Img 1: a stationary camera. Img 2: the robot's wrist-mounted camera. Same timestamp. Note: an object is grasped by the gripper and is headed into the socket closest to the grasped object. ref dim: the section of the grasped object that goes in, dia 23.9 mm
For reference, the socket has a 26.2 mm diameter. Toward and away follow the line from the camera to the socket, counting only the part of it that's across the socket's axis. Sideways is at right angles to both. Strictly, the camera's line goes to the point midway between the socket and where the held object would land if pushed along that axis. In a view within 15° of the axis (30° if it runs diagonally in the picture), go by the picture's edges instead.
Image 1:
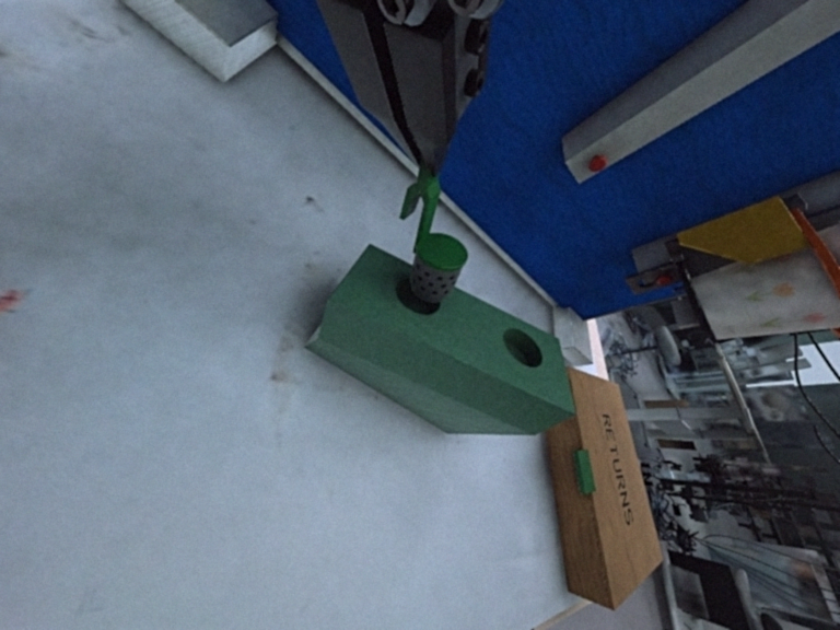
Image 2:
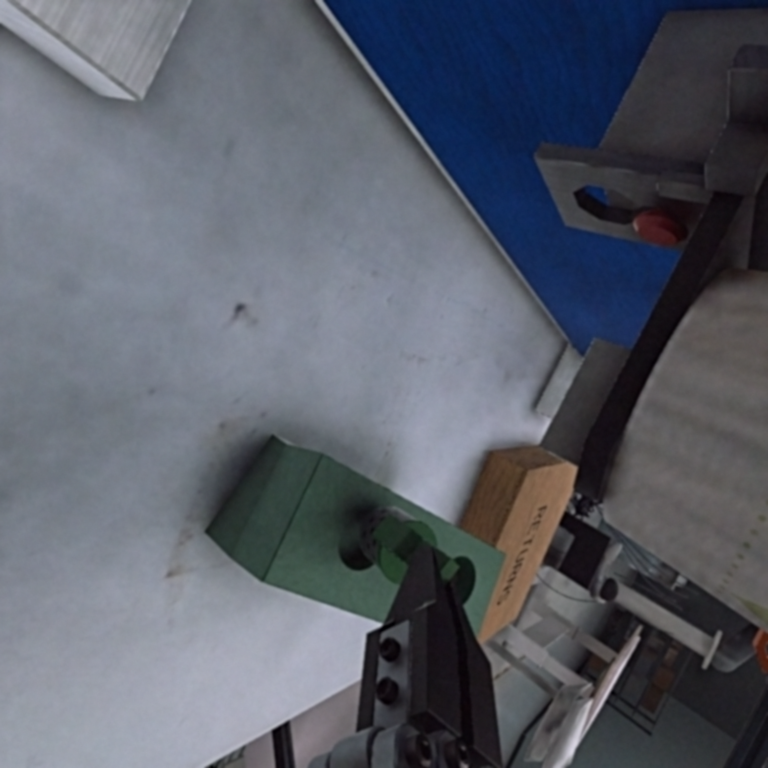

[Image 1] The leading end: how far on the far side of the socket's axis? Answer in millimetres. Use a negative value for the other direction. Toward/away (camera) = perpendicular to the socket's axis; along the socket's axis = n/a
6.9

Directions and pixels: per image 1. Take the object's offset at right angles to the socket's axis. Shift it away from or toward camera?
Toward

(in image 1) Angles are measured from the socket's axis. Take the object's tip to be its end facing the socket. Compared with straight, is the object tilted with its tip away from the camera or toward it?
It's tilted with its tip away from the camera.

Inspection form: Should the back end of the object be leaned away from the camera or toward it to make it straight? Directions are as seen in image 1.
The back end should be leaned 10° away from the camera.
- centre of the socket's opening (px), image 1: (418, 295)
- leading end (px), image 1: (429, 288)
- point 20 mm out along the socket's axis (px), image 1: (434, 267)
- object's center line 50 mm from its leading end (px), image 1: (457, 205)
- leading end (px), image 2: (380, 530)
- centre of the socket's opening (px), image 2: (364, 539)
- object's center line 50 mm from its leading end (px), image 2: (439, 576)
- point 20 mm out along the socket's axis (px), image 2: (393, 553)
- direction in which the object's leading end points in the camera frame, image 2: [-0.41, -0.06, 0.91]
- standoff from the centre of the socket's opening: 2.7 mm
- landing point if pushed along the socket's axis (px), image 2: (376, 528)
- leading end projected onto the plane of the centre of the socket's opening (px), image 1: (427, 292)

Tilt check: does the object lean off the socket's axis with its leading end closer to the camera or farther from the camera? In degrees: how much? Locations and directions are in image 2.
farther, 11 degrees
